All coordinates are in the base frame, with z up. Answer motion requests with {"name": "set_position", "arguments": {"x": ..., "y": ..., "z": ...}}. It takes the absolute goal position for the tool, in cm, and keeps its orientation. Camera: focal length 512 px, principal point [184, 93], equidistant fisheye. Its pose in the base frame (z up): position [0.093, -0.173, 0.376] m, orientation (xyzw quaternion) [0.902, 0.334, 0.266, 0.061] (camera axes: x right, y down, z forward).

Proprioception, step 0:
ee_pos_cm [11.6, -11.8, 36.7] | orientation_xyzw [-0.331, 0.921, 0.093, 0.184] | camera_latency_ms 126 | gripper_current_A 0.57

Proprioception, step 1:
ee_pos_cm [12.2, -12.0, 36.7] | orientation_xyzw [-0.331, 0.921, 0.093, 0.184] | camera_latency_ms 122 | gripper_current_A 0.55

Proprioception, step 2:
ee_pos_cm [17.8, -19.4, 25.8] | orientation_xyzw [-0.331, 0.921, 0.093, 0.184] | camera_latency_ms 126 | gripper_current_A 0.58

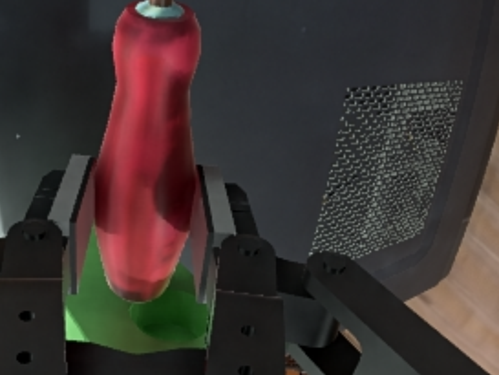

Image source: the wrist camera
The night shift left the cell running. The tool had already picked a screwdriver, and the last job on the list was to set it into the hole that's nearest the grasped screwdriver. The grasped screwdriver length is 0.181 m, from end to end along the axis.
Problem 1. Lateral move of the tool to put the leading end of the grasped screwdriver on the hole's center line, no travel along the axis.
{"name": "set_position", "arguments": {"x": 18.4, "y": -18.9, "z": 27.0}}

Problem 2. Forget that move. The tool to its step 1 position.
{"name": "set_position", "arguments": {"x": 12.2, "y": -12.0, "z": 36.7}}
